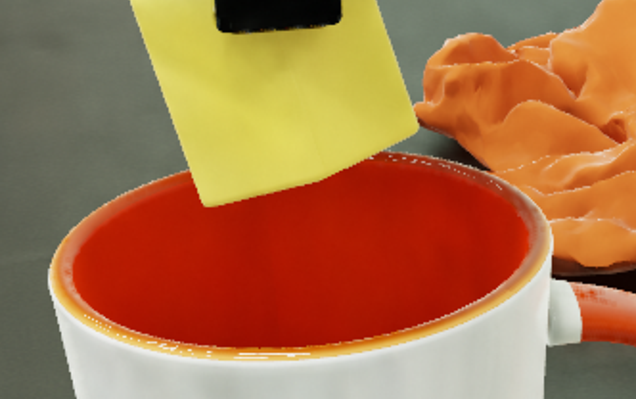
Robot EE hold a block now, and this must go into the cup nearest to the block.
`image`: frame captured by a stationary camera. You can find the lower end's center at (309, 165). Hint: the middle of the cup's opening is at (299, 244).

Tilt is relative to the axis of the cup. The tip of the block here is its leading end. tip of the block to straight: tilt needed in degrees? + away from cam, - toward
+14.0°
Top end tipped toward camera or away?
away
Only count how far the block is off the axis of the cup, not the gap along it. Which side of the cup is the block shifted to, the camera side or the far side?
The camera side, 2.2 mm.
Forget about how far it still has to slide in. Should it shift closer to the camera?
No
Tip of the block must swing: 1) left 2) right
1
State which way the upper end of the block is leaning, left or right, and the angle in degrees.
Left, 14.3 degrees
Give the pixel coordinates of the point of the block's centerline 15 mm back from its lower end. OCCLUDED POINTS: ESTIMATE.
(281, 85)
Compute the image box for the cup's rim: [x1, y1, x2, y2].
[70, 154, 531, 345]
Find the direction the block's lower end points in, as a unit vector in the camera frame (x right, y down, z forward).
[0.33, 0.93, 0.17]
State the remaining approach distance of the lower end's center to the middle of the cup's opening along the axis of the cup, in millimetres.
15.9 mm
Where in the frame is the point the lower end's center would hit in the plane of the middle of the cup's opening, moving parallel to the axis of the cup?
(316, 248)
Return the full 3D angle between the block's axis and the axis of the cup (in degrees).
19.9
